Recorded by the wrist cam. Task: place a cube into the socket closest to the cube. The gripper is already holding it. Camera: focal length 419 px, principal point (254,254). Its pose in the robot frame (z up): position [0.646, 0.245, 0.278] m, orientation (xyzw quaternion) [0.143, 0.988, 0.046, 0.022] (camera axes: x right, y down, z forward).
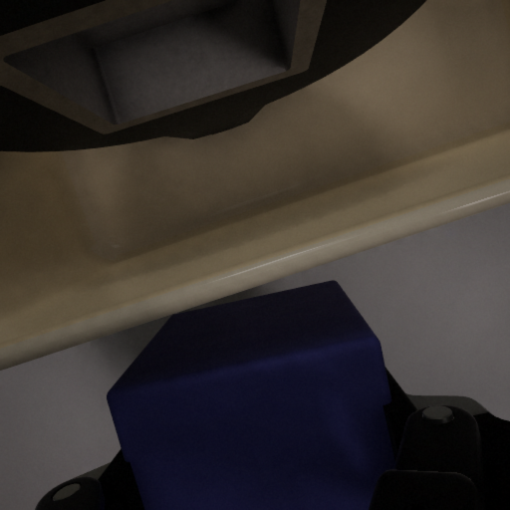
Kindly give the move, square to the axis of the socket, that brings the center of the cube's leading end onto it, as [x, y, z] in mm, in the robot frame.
[-3.8, 0.0, 2.9]
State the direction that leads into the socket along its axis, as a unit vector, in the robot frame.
[0.00, -1.00, 0.00]
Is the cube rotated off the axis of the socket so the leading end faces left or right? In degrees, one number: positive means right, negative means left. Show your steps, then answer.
Leading end at (246,322)
50 mm back along its center line: (285,483)
If it were straight, that would be at (296,485)
The difference has a component of 9.8 px left
At about 3.45 px/mm, that's 9.8 / 3.45 = 2.8 mm
Its rear end leans asin(2.8 / 50) = 3° that way, so its leading end points right
Answer: 3
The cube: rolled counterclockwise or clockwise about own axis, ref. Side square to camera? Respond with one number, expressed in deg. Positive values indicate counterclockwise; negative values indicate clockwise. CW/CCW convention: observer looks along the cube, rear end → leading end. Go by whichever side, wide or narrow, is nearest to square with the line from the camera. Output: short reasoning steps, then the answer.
Across its leading end, its midline runs from (144,343) to (353,300)
Square to the camera, that would run from (140,348) to (349,296)
So it's rolled about 8° counterclockwise
Answer: 8
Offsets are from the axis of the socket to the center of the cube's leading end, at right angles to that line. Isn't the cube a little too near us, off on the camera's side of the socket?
No
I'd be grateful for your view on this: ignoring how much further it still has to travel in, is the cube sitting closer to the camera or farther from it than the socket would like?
farther
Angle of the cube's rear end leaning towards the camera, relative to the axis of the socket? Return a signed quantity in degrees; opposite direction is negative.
-3
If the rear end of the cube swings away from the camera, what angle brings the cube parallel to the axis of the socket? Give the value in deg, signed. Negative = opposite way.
-3
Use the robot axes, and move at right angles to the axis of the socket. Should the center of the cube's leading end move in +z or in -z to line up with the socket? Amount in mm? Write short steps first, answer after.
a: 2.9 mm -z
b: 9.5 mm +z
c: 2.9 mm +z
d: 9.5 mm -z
Move right ≈ 3.5 mm, along [-0.99, 0.00, -0.11]
Move away from the camera ≈ -3.3 mm, along [0.11, 0.00, -0.99]
z: 3.5 × -0.11 + -3.3 × -0.99 = 2.9 mm
Answer: c
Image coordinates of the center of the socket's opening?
(182,65)
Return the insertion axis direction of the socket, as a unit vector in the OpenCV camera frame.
[-0.28, -0.96, -0.08]
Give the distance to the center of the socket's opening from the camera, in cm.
12.0 cm
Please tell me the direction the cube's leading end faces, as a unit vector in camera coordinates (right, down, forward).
[-0.22, -0.97, -0.13]
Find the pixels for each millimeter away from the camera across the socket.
1.5
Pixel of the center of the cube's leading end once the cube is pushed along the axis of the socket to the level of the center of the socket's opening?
(171,73)
